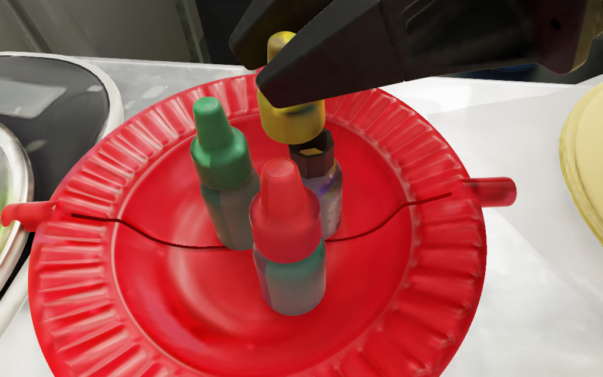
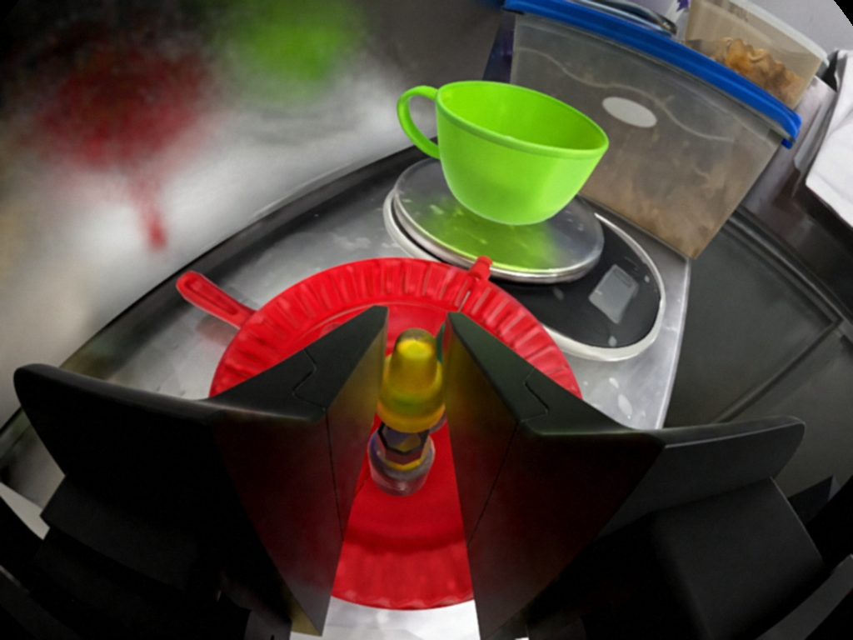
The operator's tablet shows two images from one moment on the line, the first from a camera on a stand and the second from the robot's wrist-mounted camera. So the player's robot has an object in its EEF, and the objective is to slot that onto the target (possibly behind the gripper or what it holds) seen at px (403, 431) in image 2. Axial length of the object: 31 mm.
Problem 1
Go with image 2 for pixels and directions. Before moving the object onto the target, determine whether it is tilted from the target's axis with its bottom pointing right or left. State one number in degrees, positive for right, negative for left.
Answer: 0
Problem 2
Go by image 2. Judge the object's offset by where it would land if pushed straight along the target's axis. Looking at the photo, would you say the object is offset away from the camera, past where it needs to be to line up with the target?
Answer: Yes
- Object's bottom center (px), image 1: (293, 122)
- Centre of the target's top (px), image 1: (310, 140)
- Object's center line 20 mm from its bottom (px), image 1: (288, 71)
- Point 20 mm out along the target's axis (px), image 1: (308, 95)
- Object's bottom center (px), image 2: (408, 402)
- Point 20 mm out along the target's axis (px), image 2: (407, 405)
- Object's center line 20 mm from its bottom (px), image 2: (413, 367)
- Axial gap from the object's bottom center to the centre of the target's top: 10.9 mm
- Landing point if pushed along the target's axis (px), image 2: (406, 416)
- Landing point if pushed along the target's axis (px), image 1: (295, 145)
